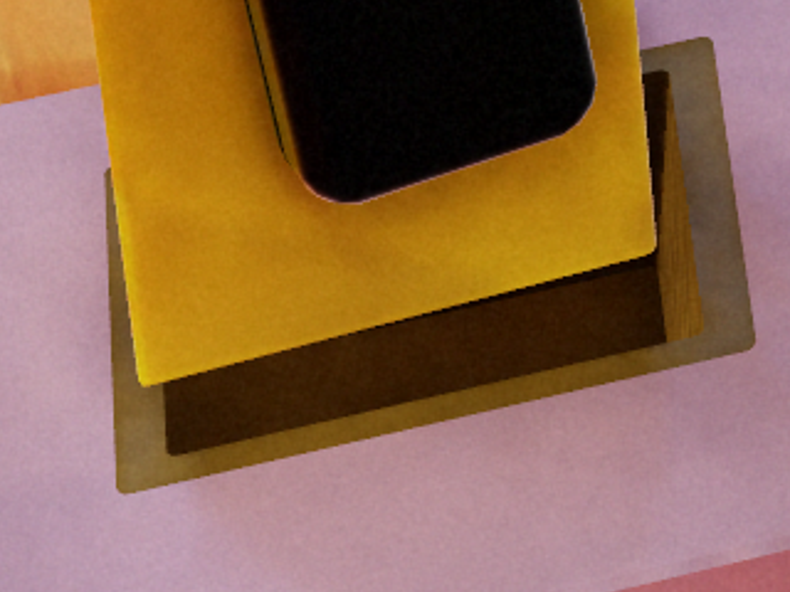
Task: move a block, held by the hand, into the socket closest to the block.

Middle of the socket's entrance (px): (426, 256)
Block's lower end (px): (394, 227)
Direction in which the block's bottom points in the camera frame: [0.09, 0.86, 0.50]
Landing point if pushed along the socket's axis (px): (393, 271)

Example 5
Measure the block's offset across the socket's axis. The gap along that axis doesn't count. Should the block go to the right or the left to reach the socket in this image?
The right

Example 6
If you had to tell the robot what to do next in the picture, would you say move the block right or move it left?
I'd say move it right.

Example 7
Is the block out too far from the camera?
No

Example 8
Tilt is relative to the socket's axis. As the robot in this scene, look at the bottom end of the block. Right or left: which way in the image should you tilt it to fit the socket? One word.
left

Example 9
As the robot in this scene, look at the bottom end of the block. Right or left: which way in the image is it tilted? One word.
right

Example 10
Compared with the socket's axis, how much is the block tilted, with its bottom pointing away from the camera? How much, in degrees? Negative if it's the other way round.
-11.0
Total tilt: 13.0°
